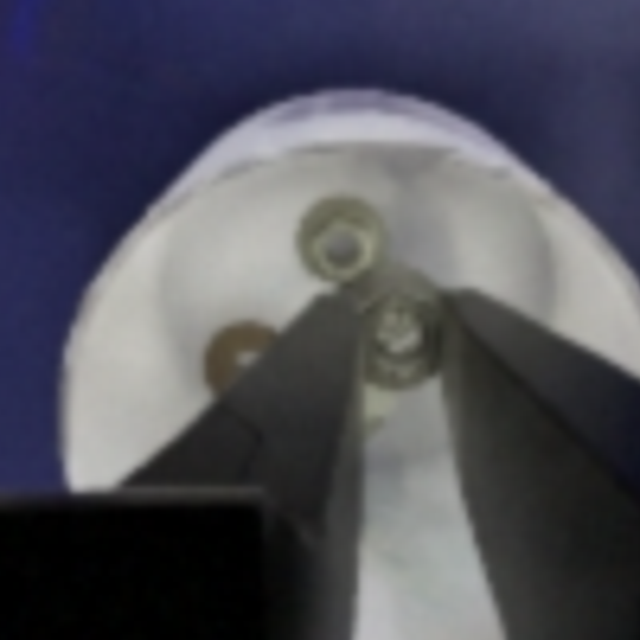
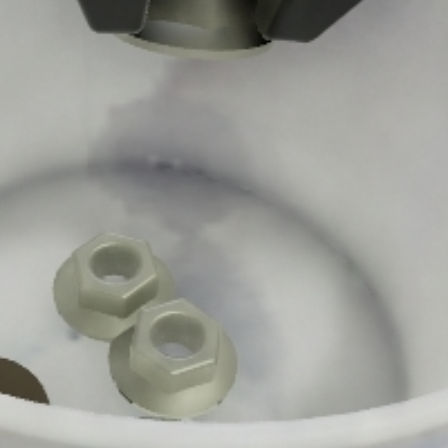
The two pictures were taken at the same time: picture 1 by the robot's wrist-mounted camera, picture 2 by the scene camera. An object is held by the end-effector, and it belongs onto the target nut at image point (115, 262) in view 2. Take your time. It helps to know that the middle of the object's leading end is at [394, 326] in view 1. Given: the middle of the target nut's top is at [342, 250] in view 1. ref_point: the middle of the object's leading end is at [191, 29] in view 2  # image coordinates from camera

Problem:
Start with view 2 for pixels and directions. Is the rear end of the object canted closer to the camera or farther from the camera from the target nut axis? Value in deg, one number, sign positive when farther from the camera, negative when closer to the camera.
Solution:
14
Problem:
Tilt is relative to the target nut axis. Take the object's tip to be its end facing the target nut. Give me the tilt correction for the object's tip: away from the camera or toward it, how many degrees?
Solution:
Away from the camera, 14°
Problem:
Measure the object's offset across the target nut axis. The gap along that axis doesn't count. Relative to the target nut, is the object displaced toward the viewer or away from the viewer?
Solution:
Away from the viewer
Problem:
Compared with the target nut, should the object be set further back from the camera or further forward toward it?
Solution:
Further forward
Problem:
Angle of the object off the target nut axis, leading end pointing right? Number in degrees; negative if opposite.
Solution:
0
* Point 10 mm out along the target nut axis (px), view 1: [342, 275]
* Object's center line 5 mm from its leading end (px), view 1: [398, 334]
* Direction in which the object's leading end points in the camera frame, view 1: [0.01, 0.09, 1.00]
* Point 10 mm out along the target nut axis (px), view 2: [117, 198]
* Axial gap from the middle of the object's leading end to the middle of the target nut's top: 29.5 mm
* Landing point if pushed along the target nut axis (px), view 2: [167, 253]
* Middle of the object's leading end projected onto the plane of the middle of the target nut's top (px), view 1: [381, 243]
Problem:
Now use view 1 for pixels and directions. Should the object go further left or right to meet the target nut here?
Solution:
left
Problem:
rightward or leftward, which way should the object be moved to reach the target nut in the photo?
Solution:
leftward
